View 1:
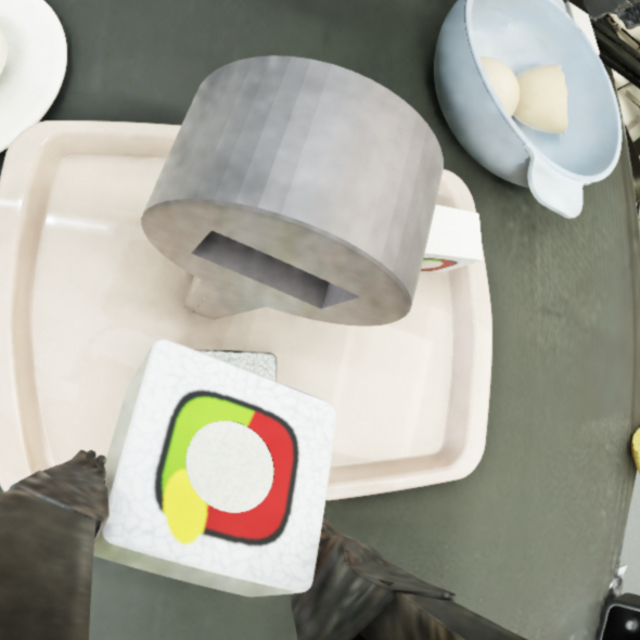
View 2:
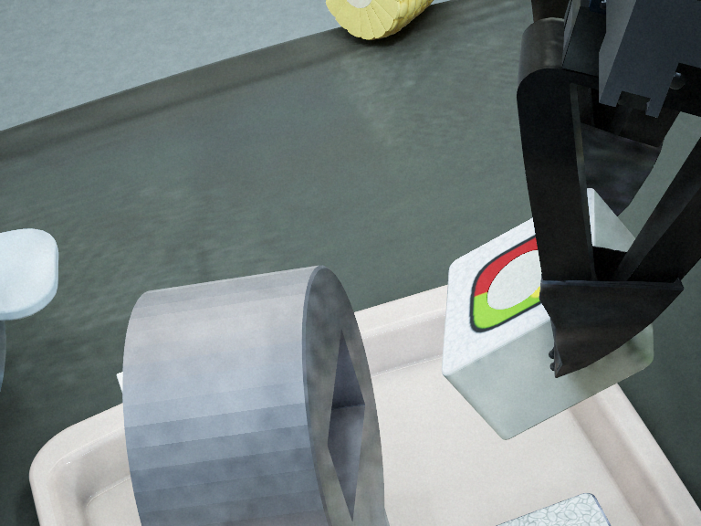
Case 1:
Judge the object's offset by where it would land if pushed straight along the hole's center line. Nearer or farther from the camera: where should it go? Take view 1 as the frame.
farther
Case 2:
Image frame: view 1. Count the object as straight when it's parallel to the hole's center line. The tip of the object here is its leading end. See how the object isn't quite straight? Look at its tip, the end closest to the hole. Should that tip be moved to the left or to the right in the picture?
Right
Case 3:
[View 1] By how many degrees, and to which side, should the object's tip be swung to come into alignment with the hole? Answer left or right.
6 degrees, right
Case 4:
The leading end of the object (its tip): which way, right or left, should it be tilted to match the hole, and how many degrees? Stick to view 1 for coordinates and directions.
Right, 6°
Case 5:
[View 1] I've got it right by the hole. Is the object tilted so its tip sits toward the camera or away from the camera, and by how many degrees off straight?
Tip away from the camera, 23°
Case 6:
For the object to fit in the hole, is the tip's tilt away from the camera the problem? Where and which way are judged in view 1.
Yes
